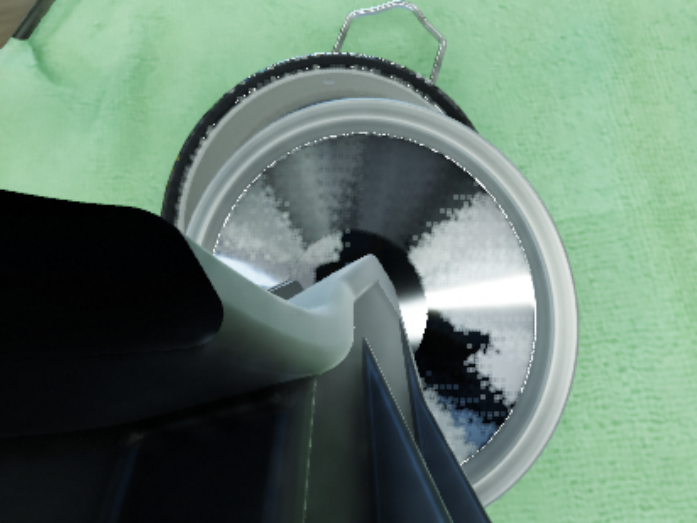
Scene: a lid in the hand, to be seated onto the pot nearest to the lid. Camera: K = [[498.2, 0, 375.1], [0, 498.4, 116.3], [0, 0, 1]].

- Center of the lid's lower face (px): (359, 301)
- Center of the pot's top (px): (325, 213)
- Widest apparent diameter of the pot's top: 361 px
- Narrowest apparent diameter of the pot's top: 342 px
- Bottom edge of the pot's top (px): (320, 410)
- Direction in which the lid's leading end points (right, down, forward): [0.24, 0.13, 0.96]
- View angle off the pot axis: 12.3°
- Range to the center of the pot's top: 14.6 cm

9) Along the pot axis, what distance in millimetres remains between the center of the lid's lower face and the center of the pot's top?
Can't tell exactly when looking along the axis: about 9 to 25 mm. A look from the side would settle it.
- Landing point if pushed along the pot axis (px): (367, 295)

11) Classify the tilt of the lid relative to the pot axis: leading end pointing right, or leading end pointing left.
Right

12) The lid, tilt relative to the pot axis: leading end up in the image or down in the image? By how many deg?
7.5° up

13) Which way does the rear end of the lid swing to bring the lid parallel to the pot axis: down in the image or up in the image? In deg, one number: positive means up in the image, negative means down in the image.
+7.5

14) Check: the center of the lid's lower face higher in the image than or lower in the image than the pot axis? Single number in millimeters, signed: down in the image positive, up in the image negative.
+22.2

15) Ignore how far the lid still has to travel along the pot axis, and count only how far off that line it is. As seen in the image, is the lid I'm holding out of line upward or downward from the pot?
downward

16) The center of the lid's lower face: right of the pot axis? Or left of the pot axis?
Right

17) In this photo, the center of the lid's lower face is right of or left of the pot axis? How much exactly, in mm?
12.1 mm right
